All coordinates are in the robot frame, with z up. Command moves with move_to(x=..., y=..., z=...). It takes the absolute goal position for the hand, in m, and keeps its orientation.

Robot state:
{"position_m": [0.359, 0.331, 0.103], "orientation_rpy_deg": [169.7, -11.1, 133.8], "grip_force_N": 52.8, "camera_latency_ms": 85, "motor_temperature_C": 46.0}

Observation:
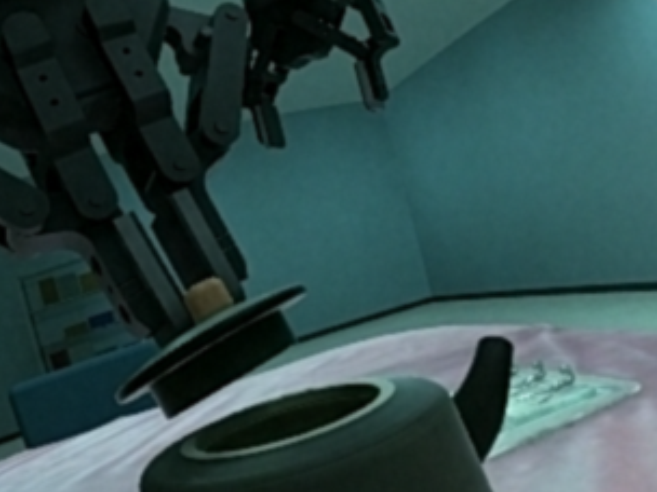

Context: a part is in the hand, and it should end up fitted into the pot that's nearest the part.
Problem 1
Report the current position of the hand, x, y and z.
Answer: [0.359, 0.331, 0.103]
